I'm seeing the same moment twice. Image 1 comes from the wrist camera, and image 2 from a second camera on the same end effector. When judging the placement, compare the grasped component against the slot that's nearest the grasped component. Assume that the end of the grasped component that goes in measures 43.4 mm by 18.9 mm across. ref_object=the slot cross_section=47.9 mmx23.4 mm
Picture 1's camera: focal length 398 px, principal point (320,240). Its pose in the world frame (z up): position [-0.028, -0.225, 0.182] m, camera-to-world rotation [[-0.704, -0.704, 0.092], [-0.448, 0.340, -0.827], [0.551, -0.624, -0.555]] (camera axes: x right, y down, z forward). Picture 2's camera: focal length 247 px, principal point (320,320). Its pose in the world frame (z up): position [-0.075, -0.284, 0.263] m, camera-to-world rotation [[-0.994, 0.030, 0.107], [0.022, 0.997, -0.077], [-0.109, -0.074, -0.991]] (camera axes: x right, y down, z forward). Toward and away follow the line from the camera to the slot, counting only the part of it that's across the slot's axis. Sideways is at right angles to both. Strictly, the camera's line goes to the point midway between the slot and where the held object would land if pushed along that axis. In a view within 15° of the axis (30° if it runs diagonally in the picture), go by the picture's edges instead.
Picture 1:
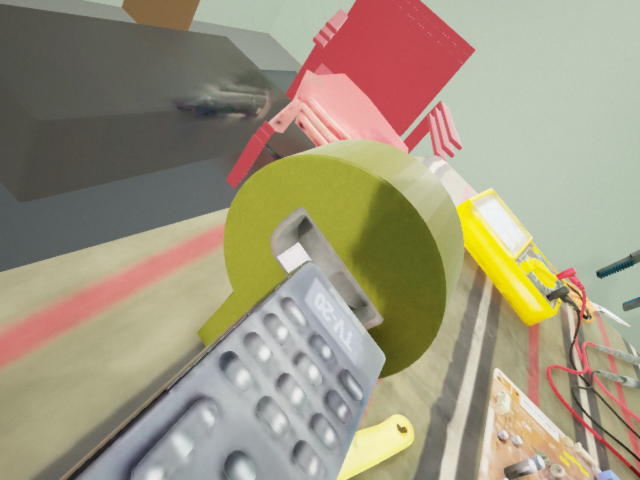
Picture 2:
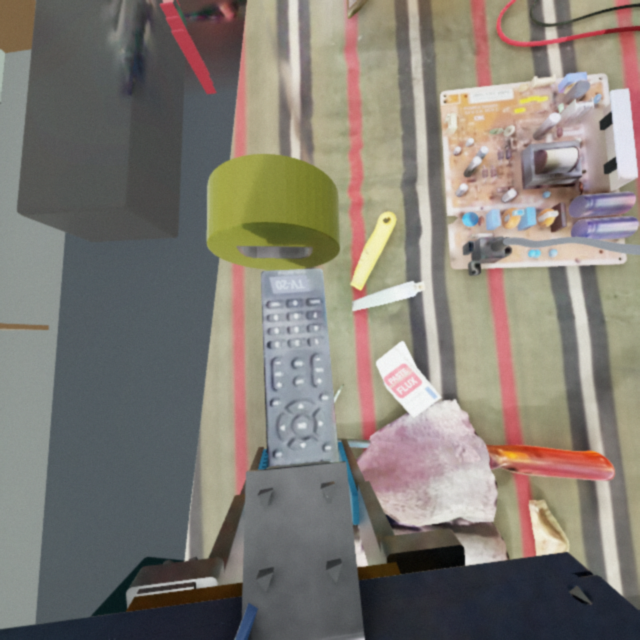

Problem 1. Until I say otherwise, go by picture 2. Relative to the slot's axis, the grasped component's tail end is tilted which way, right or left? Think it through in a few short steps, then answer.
Leading end at (292,273)
50 mm back along its center line: (296,342)
If it were straight, that would be at (293,342)
The difference has a component of 3.3 px right
At about 1.42 px/mm, that's 3.3 / 1.42 = 2.3 mm
Its tail end leans asin(2.3 / 50) = 3° that way, so its leading end points left
Answer: Right
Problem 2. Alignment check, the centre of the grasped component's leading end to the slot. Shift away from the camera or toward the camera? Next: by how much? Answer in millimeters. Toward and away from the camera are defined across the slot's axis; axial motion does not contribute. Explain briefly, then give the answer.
Picture 2: leading end at (292,273), slot at (276,252)
Picture 1: leading end at (330,318), slot at (319,277)
Let g be the gap along the axis, d the offset away from picture 2's camera, and s the offset to the right in picture 2
s ≈ 11.4 mm
In picture 2 it looks 14.0 mm out along the axis: 0.94 g + 0.34 d - 0.01 s = 14.0
In picture 1 it looks 7.0 mm out along the axis: 0.61 g + 0.77 d + 0.16 s = 7.0
Solving: g = 17.6 mm, d = -7.3 mm
Answer: Away, 7.3 mm
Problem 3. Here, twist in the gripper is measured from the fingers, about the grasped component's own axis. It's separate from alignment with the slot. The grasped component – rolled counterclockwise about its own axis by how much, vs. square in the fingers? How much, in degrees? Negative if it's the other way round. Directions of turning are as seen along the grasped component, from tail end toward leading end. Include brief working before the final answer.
Across its leading end, its midline runs from (262,274) to (321,272)
Square in the fingers, that would run from (262,274) to (321,271)
So it's rolled about 1° clockwise
Answer: -1
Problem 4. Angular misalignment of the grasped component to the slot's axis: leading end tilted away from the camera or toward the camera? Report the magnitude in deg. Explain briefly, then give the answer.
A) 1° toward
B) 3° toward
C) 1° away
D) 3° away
If it were straight, the grasped component would be seen about 75° from end-on
It's seen about 72° from end-on
Its tail end leans 75 - 72 = 3° toward the camera, so its leading end points away from the camera
Answer: D
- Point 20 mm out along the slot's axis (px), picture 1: (294,301)
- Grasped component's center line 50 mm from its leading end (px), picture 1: (253,428)
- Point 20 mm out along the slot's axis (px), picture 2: (276,278)
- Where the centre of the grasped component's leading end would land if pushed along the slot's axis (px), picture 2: (291,249)
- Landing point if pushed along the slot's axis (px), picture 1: (349,295)
